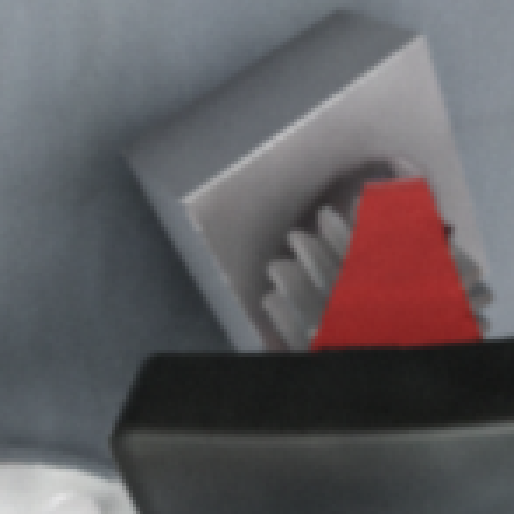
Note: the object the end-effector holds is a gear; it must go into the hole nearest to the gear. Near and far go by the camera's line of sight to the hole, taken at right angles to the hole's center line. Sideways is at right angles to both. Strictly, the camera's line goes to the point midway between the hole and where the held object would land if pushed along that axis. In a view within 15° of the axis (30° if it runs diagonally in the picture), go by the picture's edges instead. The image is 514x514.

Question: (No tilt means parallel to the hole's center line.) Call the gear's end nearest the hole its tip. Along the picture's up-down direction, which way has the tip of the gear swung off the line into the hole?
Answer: Upward

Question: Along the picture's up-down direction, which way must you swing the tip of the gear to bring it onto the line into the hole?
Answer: Downward

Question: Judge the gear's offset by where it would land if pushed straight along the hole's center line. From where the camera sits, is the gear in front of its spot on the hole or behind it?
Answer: in front

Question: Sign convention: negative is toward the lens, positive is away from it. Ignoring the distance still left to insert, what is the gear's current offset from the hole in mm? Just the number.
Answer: -8.6

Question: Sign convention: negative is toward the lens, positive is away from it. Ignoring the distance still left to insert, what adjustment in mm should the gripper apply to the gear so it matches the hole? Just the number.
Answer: 8.6

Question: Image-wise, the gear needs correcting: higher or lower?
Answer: Higher

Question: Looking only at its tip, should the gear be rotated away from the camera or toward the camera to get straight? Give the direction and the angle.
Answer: Toward the camera, 9.2°

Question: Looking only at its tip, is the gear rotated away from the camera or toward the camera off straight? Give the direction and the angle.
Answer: Away from the camera, 9.2°
